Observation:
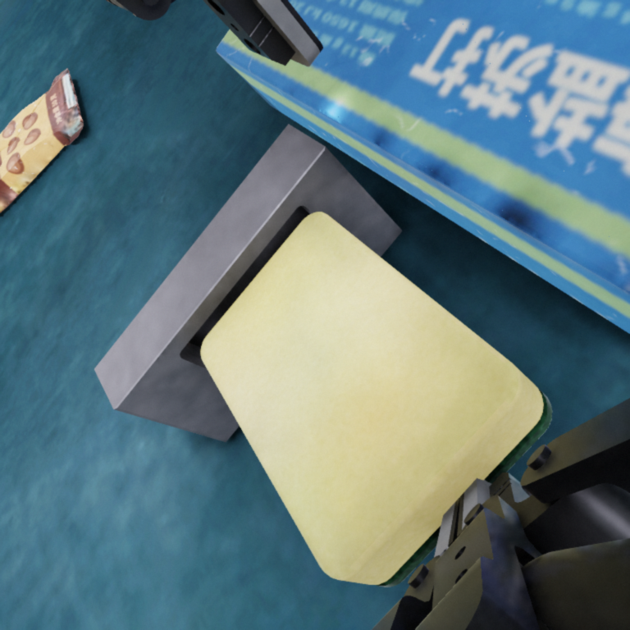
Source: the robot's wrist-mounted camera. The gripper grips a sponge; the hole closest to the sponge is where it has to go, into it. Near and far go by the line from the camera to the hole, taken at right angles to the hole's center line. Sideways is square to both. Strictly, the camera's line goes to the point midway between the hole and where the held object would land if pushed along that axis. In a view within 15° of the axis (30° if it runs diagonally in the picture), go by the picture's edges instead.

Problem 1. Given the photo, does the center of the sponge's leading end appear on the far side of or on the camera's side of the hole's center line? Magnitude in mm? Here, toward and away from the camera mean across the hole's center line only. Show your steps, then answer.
Leading end at (274, 292), hole at (262, 296)
Gap along the axis ≈ 3.6 mm
Pushed straight in, it lands at (270, 287)
Its miss has a component of 0.6 px towards the camera
Scale that way ≈ 1.78 px/mm
Offset = 0.6 / 1.78 = 0.3 mm
Answer: 0.3 mm to the camera's side
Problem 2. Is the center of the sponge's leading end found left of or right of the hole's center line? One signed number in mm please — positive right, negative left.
4.7
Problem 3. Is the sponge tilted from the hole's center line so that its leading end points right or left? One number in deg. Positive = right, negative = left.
2
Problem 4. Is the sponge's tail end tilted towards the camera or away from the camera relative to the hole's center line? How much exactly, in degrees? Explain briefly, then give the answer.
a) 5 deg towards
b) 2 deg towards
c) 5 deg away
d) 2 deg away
Leading end at (274, 292)
50 mm back along its center line: (337, 364)
If it were straight, that would be at (347, 366)
The difference has a component of 7.4 px towards the camera
At about 1.71 px/mm, that's 7.4 / 1.71 = 4.3 mm
Its tail end leans asin(4.3 / 50) = 5° that way, so its leading end points away from the camera
Answer: a
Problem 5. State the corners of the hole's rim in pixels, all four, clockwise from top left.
(301, 202), (342, 240), (228, 378), (176, 356)
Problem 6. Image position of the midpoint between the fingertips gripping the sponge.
(493, 525)
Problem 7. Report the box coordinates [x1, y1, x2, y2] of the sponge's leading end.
[198, 210, 347, 365]
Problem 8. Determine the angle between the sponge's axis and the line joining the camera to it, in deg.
40
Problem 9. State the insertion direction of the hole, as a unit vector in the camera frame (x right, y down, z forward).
[-0.54, -0.53, 0.65]
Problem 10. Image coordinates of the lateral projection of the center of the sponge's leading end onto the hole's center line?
(266, 300)
